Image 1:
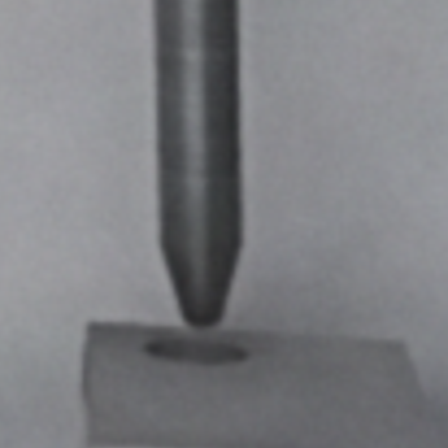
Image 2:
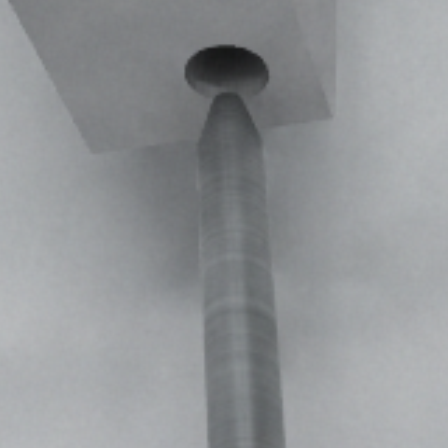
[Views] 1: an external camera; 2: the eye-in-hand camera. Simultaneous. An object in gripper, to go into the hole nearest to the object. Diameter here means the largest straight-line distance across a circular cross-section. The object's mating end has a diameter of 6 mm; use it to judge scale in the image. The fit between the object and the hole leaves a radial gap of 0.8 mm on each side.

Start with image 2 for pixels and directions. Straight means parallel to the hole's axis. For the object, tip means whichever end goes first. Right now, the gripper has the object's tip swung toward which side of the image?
Left
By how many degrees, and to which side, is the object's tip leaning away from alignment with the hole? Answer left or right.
5 degrees, left
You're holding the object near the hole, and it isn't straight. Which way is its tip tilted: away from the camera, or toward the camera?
away
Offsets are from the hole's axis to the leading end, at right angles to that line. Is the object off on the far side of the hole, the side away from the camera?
Yes
